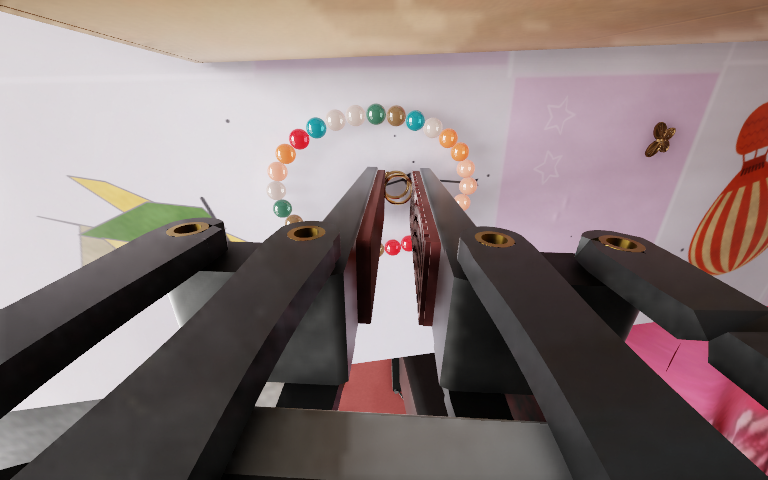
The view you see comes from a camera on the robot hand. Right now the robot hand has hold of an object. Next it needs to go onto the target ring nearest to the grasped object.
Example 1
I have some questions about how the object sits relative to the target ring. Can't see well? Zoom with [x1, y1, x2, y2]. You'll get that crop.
[340, 150, 440, 250]
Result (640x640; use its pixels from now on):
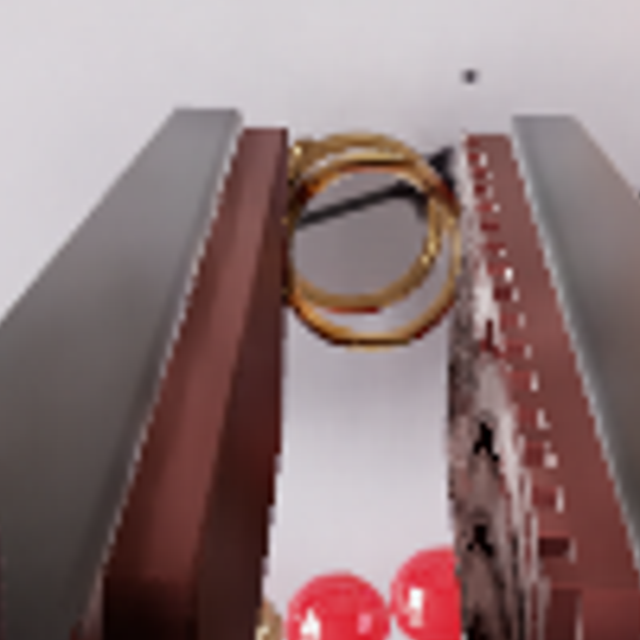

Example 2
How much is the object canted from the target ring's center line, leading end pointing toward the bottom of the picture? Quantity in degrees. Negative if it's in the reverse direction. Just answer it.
+11
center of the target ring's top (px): (354, 223)
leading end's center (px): (376, 249)
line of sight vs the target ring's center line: 17°
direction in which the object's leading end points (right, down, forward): [0.04, -0.23, 0.97]
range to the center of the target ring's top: 13.1 cm
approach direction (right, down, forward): [-0.14, -0.41, 0.90]
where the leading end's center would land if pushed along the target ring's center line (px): (358, 223)
